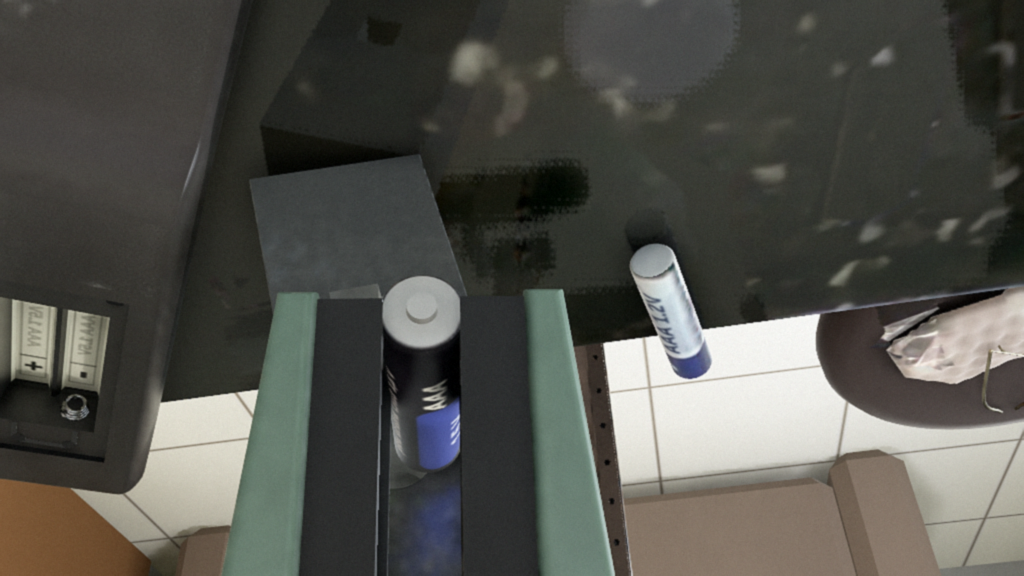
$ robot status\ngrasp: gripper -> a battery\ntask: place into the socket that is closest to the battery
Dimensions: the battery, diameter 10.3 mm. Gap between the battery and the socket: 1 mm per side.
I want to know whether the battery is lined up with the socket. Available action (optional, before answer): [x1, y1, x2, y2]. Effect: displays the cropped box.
[290, 240, 610, 560]
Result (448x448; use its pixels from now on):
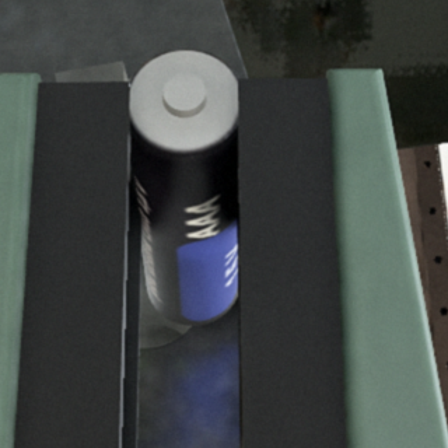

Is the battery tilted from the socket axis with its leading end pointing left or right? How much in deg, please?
1° right

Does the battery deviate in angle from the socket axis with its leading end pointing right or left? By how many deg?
1° right

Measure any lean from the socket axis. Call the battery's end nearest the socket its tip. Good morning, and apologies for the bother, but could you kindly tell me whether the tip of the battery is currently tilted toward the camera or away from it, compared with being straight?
Away

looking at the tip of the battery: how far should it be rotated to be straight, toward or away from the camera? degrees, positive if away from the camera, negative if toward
-10°
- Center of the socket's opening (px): [146, 298]
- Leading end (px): [193, 283]
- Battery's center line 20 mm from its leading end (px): [190, 211]
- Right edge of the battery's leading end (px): [240, 281]
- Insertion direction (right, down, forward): [-0.07, 0.63, 0.77]
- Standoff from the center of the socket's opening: 3.0 mm
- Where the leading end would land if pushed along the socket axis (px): [193, 297]
